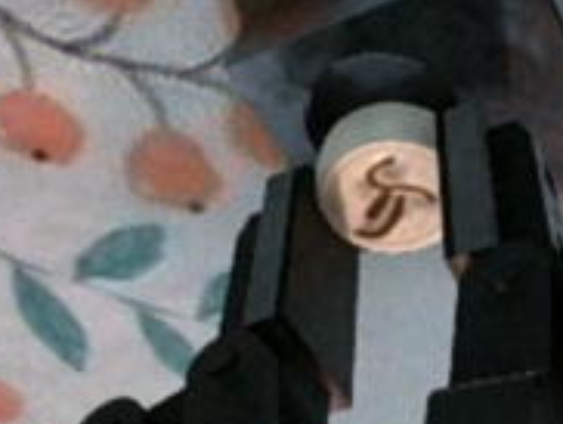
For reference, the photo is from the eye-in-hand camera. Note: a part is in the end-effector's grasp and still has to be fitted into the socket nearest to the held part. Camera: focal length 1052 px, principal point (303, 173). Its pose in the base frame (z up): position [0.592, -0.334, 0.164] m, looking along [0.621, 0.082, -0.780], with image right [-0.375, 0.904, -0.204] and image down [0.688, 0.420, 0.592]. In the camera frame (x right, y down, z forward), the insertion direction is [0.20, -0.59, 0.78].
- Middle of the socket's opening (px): (382, 123)
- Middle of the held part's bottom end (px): (391, 160)
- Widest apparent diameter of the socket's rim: 162 px
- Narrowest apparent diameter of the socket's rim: 132 px
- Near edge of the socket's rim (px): (399, 55)
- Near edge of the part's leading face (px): (406, 101)
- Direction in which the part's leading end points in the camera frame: [0.07, -0.61, 0.79]
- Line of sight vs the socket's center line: 34.9 degrees
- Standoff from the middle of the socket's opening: 4.0 mm
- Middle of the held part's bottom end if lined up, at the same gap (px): (379, 137)
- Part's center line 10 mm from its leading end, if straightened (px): (383, 196)

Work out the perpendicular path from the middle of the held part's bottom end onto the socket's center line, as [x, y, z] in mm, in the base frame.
[-3.3, -3.9, 0.0]

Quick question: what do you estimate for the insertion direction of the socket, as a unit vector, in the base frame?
[0.00, 0.00, -1.00]

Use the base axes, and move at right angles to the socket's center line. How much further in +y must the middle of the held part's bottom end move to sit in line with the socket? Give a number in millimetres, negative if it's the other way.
-3.9

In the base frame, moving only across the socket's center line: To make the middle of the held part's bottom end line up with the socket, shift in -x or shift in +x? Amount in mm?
3.3 mm -x

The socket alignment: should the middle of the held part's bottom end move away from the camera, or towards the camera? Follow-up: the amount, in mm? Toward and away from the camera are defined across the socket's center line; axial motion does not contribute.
4.1 mm towards

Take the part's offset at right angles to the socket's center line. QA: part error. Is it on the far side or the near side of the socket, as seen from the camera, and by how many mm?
Far side, 4.1 mm
